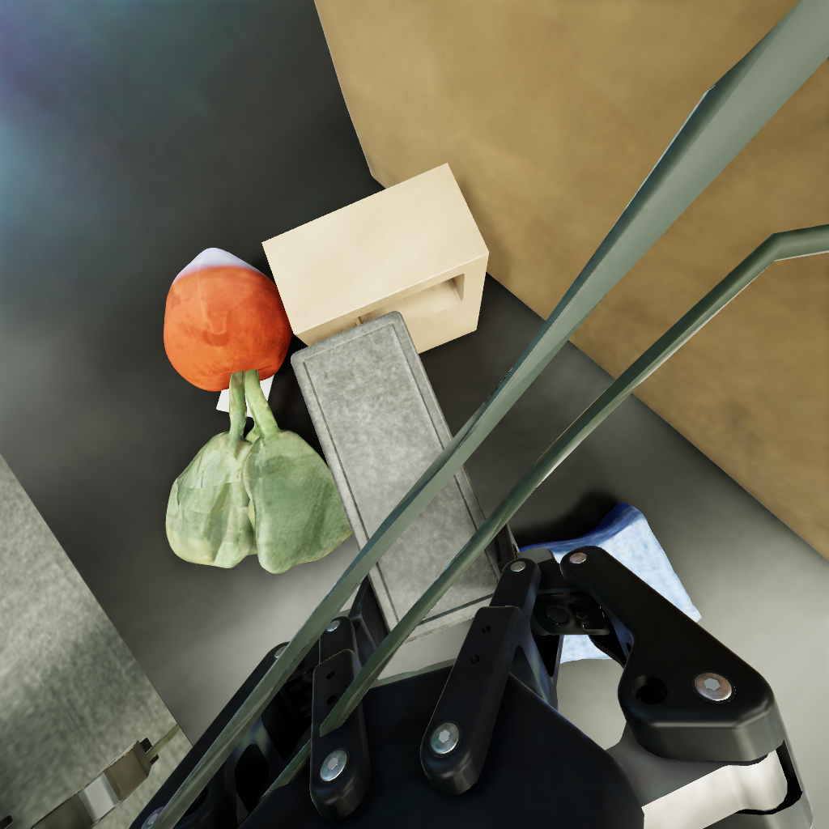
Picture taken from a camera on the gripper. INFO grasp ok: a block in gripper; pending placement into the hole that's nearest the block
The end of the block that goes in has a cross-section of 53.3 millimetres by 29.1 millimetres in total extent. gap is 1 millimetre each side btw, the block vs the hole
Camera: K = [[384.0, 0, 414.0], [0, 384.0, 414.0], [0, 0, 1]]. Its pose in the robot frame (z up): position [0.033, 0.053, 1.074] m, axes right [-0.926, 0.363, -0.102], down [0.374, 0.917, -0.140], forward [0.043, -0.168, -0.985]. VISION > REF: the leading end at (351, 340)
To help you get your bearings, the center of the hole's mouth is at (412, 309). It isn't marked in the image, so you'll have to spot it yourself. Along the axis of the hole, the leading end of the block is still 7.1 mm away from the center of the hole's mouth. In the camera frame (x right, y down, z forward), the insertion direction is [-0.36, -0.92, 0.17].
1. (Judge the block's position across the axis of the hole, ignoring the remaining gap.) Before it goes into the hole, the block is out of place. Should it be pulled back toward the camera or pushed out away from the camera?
Pushed out

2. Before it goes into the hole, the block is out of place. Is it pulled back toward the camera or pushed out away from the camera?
Pulled back

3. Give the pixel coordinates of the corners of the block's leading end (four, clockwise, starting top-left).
(288, 353), (397, 307), (404, 329), (311, 368)

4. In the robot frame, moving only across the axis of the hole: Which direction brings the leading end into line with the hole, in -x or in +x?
-x

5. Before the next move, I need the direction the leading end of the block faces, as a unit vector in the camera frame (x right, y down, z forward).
[-0.37, -0.92, 0.14]

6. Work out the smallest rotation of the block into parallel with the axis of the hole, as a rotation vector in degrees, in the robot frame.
[2, 0, 0]

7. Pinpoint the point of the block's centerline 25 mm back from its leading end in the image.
(369, 388)

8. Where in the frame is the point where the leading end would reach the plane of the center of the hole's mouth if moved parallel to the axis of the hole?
(346, 327)

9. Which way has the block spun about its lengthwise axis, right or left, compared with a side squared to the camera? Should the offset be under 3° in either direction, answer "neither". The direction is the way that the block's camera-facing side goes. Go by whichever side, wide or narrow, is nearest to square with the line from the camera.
Left

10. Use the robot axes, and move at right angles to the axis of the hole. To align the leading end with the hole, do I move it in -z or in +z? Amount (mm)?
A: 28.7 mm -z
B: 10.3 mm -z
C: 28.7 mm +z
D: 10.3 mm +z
B

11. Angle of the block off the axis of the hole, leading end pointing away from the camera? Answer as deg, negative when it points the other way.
-2

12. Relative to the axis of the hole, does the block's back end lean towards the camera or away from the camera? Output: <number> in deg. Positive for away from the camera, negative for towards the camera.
2

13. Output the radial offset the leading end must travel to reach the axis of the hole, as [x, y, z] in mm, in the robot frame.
[-32.8, 0.0, -10.3]

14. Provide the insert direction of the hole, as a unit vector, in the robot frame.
[0.00, -1.00, 0.00]
